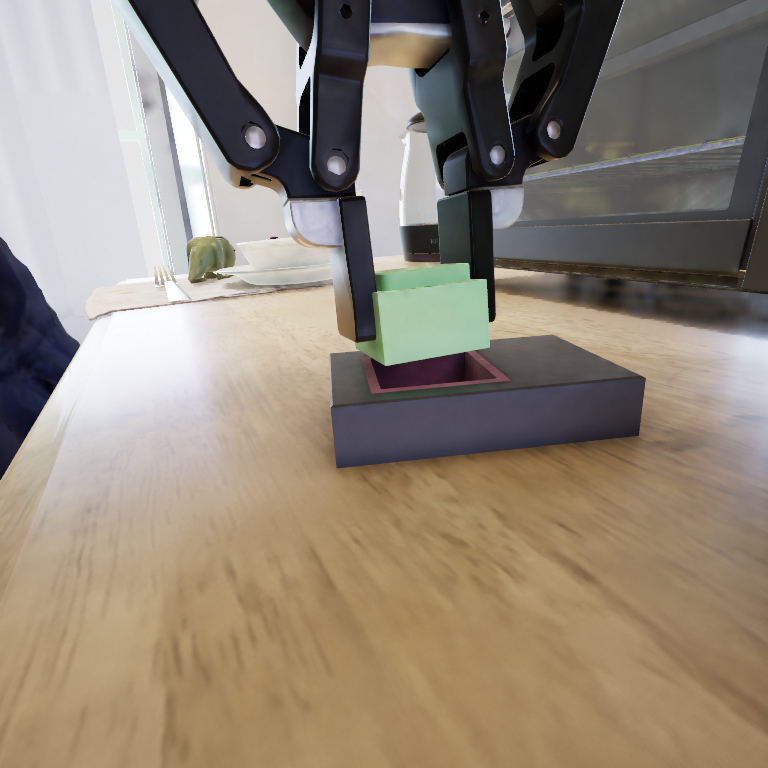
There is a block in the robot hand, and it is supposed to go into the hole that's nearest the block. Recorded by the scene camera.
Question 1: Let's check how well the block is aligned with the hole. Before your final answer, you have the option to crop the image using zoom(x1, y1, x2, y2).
zoom(240, 200, 500, 460)
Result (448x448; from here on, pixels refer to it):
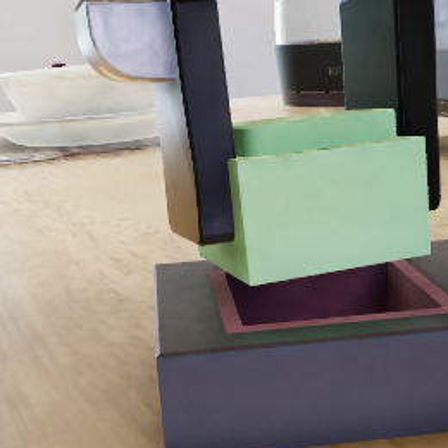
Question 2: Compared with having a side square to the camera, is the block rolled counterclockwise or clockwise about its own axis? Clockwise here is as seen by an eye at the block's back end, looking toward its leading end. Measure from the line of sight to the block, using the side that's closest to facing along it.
counterclockwise
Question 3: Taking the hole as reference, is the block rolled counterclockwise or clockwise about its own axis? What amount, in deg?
counterclockwise, 11°
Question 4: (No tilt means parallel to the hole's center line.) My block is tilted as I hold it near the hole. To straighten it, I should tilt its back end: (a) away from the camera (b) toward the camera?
b
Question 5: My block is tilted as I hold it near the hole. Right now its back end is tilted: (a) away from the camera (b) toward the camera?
a
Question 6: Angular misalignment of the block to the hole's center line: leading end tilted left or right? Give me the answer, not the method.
right
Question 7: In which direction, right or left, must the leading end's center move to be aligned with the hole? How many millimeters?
right, 3 mm
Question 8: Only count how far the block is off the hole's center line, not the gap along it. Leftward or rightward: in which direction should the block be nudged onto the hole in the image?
Rightward
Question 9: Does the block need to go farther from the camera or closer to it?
Closer to the camera, by 2 mm.
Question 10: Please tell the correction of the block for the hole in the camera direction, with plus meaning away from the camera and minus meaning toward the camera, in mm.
-2 mm
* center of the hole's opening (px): (323, 288)
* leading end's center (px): (307, 255)
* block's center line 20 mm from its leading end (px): (297, 140)
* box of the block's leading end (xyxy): [198, 231, 432, 287]
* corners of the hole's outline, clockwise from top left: (223, 272), (387, 258), (443, 307), (242, 326)
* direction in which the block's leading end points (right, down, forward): [0.10, 0.96, 0.26]
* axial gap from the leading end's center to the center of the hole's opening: 6 mm
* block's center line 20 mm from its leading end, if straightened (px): (303, 141)
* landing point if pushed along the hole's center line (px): (308, 286)
